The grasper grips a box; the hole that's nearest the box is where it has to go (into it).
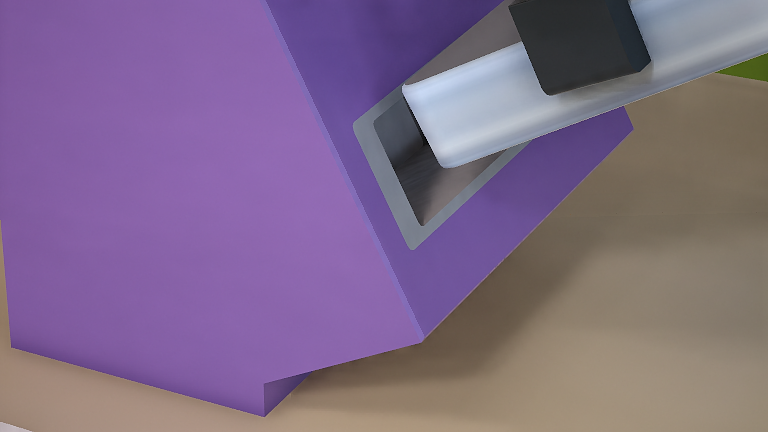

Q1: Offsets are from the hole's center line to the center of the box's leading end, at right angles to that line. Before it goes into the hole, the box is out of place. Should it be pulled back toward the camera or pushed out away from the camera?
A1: Pushed out

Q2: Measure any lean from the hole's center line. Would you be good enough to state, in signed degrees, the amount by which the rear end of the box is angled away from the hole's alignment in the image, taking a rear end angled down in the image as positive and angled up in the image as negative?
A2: -3°

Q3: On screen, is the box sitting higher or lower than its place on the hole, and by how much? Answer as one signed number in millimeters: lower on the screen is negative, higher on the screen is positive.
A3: +6.0 mm

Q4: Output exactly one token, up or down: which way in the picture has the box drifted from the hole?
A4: up

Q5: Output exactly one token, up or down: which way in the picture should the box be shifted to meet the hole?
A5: down
